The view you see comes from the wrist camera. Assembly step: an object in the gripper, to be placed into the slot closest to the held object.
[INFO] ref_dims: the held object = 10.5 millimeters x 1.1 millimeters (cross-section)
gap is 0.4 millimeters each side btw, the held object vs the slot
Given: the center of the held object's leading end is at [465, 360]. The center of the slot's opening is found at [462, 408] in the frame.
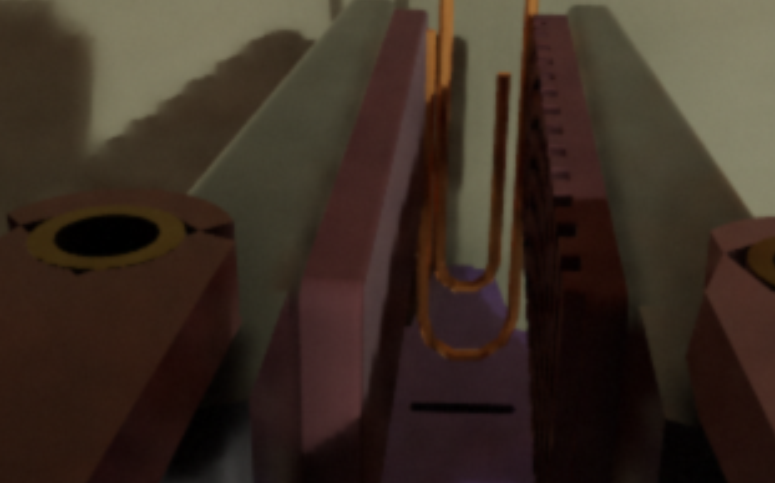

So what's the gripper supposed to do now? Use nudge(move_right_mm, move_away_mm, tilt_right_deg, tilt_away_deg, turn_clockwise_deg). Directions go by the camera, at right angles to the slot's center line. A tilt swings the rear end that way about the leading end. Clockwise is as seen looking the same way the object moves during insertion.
nudge(-0.3, -0.2, -1, 2, 4)

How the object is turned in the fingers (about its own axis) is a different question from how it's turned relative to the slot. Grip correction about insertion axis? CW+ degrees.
+6°

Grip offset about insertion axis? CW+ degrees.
-6°

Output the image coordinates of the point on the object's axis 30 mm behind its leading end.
[477, 79]

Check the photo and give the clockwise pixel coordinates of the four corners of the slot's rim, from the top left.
[408, 402], [515, 404], [516, 414], [407, 411]

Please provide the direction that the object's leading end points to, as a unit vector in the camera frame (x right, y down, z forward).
[-0.03, 0.91, 0.41]

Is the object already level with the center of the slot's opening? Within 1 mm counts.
No

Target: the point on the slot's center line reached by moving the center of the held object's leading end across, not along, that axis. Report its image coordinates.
[463, 360]

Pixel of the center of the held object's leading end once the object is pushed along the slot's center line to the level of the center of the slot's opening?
[464, 407]
